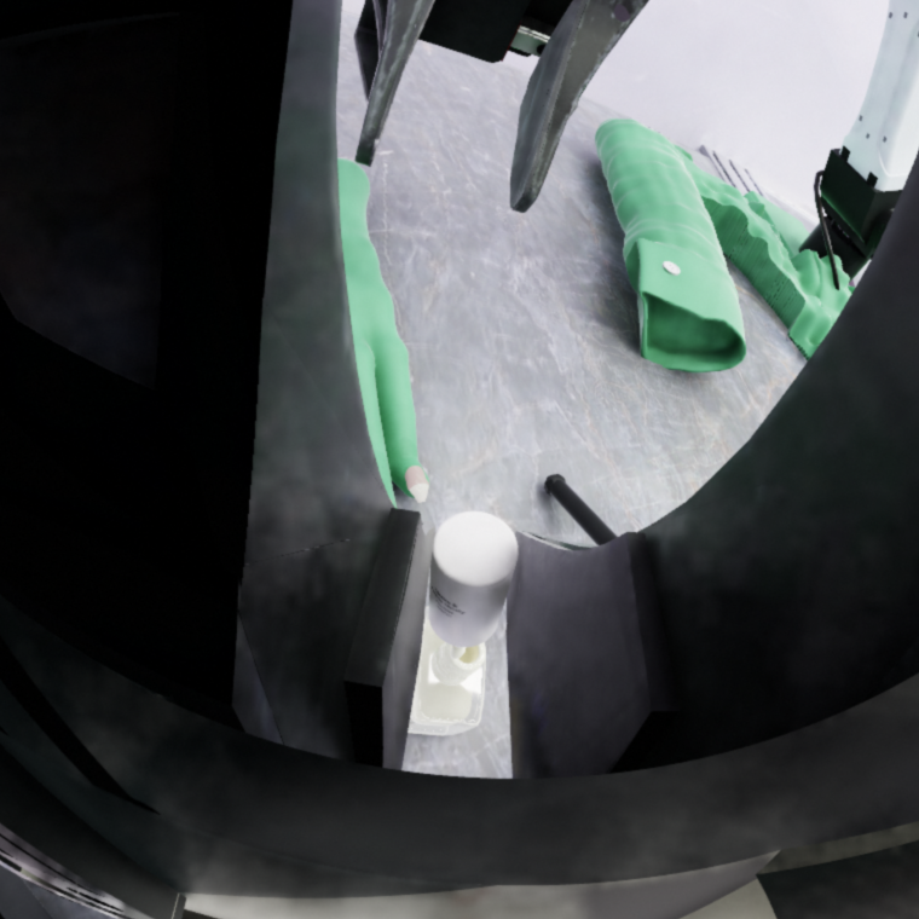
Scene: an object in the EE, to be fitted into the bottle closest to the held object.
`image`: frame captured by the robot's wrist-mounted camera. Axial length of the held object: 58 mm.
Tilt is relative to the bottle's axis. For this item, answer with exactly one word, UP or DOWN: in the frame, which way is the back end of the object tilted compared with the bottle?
UP

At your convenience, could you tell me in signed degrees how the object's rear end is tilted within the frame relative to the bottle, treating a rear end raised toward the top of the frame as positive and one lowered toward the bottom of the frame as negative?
+2°

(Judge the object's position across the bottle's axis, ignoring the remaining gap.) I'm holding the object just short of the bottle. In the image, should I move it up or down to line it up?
up

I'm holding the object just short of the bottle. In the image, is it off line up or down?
down

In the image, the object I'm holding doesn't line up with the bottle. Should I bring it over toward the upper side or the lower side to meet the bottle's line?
upper

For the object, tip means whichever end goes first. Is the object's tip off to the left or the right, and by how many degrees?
The right, 16°

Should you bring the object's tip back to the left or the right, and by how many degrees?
The left, 16°

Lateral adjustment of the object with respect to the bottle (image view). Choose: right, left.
Right
